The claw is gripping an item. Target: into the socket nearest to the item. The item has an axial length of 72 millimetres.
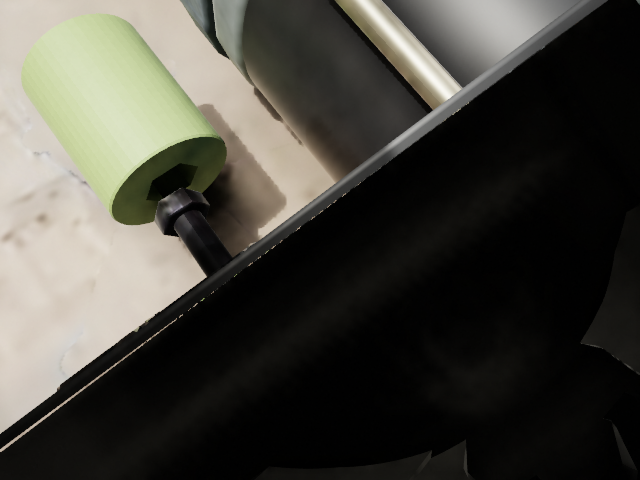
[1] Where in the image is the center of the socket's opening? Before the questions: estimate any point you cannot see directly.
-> (172, 183)

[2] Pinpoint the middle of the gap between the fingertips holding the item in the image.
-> (319, 411)

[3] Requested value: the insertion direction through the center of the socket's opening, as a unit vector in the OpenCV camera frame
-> [-0.61, -0.77, 0.21]

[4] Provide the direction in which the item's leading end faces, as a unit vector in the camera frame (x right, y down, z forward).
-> [-0.58, -0.72, 0.38]

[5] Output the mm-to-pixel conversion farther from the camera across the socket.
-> 1.9

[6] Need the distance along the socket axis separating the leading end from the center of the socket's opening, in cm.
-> 0.38 cm

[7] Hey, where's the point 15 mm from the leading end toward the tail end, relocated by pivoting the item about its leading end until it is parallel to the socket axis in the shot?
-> (211, 252)

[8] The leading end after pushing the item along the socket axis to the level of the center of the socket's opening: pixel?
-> (168, 193)

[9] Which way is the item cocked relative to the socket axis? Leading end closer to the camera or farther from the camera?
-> Farther

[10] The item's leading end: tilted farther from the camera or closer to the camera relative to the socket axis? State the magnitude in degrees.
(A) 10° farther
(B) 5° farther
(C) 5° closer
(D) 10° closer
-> A

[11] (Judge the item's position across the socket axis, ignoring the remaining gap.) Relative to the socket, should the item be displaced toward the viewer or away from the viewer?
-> Toward the viewer

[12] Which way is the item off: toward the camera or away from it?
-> Away from the camera, 3.6 mm.

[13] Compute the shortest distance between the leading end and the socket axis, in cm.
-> 0.43 cm
